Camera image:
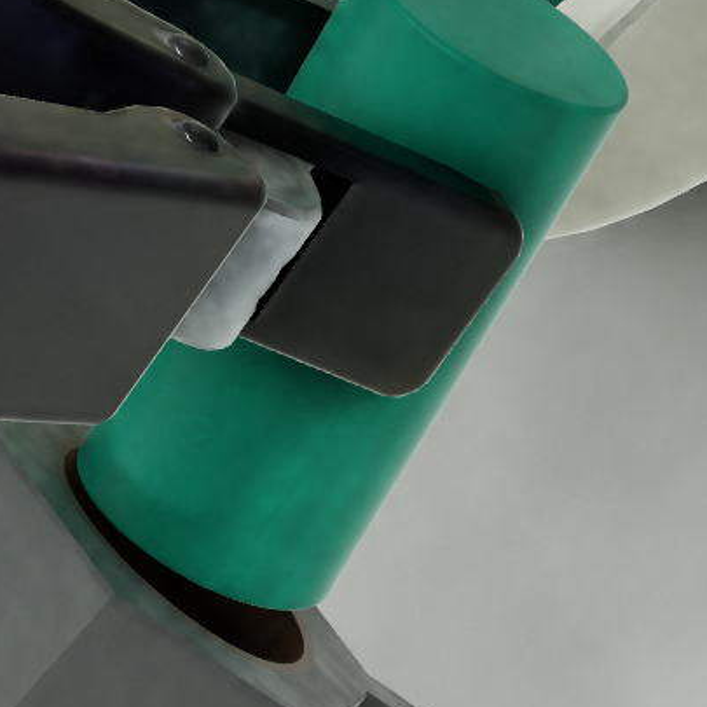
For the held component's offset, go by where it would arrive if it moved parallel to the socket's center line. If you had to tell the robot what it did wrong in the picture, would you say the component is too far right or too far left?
I'd say it's too far left.
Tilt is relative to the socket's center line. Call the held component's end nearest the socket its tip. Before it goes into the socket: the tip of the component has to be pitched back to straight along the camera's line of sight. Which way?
Toward the lens
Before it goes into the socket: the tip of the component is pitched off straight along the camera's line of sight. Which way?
Away from the lens
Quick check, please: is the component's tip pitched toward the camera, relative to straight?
No
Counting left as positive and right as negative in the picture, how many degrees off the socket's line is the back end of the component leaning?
10°
